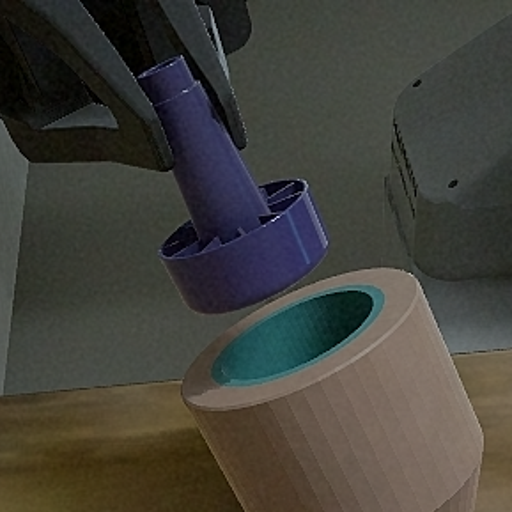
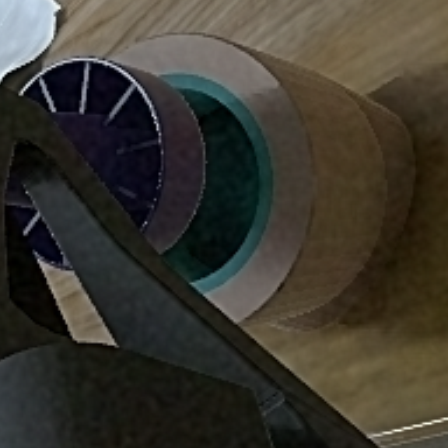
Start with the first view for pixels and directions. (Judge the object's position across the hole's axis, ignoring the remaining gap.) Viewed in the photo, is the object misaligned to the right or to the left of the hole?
Left
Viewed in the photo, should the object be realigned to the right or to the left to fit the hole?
Right
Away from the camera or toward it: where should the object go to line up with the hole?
Away from it
